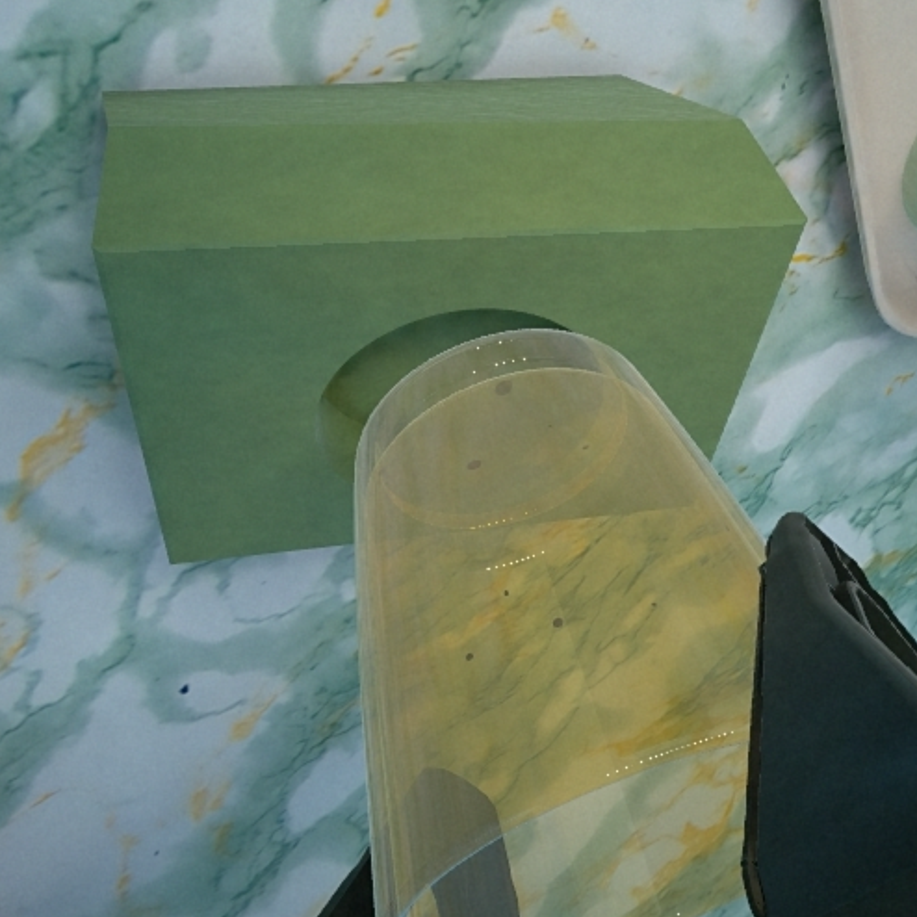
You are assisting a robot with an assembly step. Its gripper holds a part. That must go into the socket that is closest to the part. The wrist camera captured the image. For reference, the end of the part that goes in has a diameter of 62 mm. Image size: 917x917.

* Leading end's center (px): x=500, y=432
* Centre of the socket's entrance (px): x=463, y=416
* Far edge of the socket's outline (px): x=484, y=497
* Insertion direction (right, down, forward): [-0.21, -0.71, 0.67]
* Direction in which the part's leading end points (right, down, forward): [-0.29, -0.68, 0.67]
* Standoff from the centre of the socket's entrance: 28.3 mm
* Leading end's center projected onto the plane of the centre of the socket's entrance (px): x=474, y=328
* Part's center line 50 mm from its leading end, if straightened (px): x=563, y=679
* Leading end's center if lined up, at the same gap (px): x=486, y=518
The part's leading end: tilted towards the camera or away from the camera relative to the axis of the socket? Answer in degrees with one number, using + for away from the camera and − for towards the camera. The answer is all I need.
0
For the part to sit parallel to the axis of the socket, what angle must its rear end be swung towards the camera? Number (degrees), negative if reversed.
0
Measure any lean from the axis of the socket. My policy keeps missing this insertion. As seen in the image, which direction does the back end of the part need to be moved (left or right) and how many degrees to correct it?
Left, 4 degrees
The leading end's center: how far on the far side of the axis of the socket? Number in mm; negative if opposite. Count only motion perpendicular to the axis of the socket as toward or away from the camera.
-26.6
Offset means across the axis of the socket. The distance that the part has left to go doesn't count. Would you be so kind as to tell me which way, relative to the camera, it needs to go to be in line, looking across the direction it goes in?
Away from the camera
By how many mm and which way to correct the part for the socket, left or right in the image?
6.7 mm left
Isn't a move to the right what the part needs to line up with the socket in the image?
No
